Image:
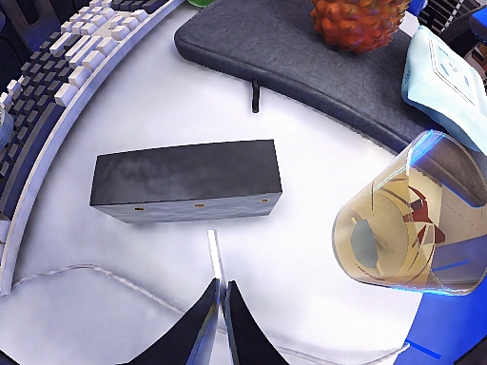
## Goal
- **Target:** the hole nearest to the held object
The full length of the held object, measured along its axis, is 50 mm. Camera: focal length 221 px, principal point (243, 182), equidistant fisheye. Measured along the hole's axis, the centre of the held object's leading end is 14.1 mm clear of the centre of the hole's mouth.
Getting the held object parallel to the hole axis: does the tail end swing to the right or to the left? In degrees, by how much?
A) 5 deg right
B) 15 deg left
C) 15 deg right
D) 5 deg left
D
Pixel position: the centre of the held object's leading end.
(211, 230)
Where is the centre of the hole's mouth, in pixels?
(199, 205)
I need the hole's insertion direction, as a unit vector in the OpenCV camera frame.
[-0.09, -0.93, 0.36]
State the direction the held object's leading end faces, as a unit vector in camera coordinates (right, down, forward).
[-0.19, -0.90, 0.39]
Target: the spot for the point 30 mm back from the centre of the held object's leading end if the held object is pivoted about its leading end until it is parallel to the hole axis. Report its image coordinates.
(215, 288)
